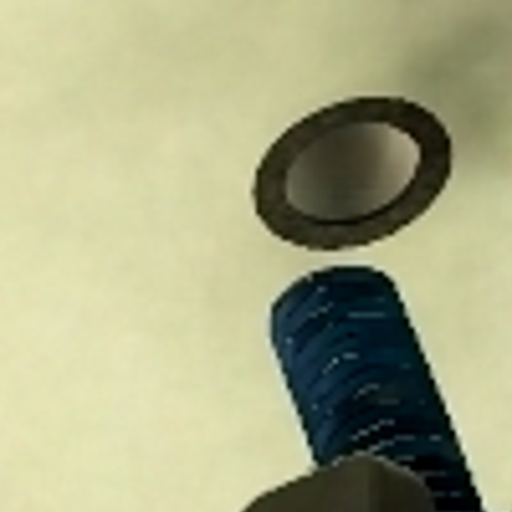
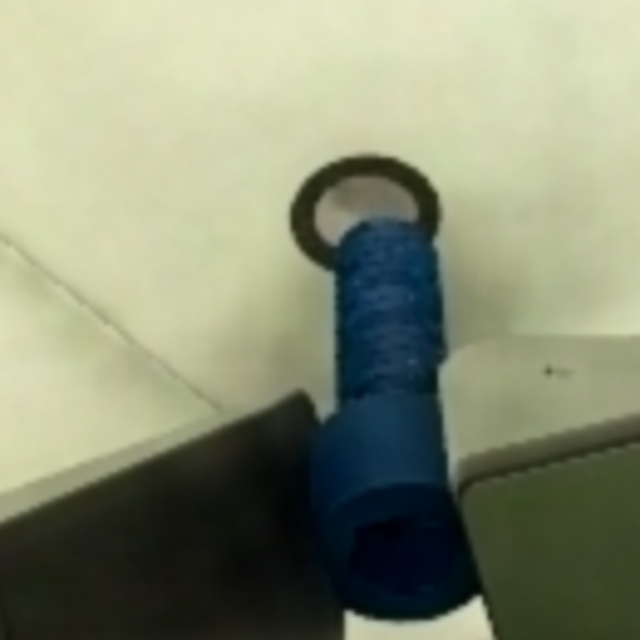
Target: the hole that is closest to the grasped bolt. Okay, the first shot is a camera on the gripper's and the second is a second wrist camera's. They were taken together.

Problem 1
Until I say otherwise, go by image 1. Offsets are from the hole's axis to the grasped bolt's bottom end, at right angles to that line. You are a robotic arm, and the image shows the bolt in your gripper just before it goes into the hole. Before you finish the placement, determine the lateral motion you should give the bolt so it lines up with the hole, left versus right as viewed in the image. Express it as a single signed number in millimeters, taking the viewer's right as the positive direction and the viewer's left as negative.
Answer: +4.0 mm

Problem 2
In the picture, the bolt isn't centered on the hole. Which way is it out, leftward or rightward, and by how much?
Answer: Leftward, 4.0 mm

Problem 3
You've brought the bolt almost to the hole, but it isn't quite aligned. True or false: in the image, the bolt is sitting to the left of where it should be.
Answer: True
